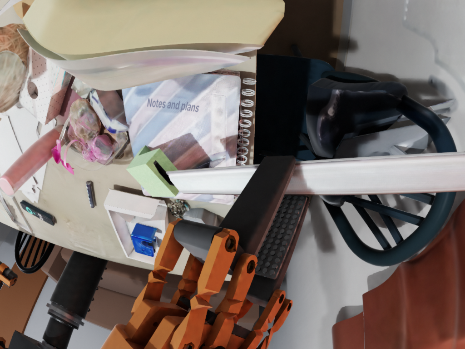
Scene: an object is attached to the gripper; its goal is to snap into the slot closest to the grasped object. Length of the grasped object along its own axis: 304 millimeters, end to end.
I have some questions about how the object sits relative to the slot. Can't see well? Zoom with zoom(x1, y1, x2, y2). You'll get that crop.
zoom(130, 130, 270, 270)
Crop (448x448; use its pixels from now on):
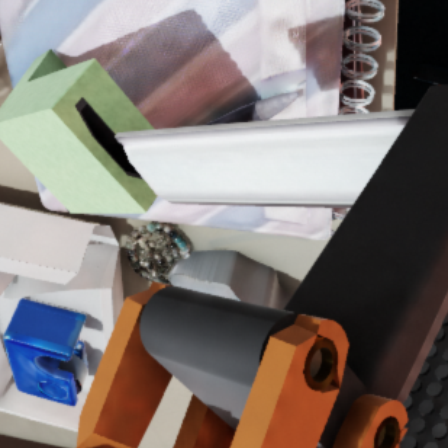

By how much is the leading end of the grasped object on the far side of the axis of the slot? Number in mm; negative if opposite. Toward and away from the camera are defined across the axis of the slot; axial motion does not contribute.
-7

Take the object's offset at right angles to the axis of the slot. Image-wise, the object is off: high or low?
Low

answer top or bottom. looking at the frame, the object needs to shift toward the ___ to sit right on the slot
top

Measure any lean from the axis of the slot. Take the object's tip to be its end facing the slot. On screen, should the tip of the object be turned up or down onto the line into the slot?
down
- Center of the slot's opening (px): [112, 145]
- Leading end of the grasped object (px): [143, 172]
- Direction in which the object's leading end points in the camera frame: [-0.80, 0.04, 0.59]
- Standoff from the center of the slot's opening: 29 mm
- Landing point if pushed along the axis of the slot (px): [98, 175]
